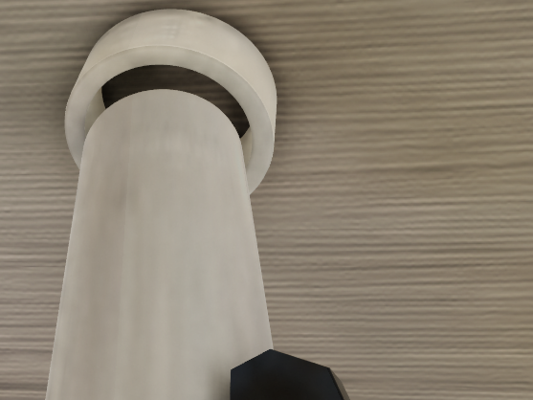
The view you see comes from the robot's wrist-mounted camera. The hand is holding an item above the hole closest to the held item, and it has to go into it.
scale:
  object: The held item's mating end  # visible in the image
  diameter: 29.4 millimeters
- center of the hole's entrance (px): (166, 138)
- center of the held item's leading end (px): (162, 155)
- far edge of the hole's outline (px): (150, 202)
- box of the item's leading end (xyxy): [83, 86, 242, 219]
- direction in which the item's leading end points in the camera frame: [-0.01, -0.44, 0.90]
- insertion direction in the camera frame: [0.15, -0.47, 0.87]
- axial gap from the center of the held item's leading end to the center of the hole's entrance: 7.4 mm
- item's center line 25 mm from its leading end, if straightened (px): (137, 250)
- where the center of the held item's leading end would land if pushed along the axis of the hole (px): (168, 132)
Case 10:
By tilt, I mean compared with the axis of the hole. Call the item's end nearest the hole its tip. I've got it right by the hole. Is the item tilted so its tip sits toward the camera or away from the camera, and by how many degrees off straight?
Tip away from the camera, 4°
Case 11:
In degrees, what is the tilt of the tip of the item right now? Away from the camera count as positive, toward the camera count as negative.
+4°
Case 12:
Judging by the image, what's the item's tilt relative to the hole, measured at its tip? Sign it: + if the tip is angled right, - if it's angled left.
-9°
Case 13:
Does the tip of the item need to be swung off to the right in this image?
Yes.
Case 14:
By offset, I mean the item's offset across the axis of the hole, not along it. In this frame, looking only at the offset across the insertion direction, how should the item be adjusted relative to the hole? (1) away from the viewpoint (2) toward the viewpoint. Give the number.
1
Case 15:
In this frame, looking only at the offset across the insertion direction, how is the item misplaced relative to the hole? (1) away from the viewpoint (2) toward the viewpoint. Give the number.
2
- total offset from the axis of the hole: 1.6 mm
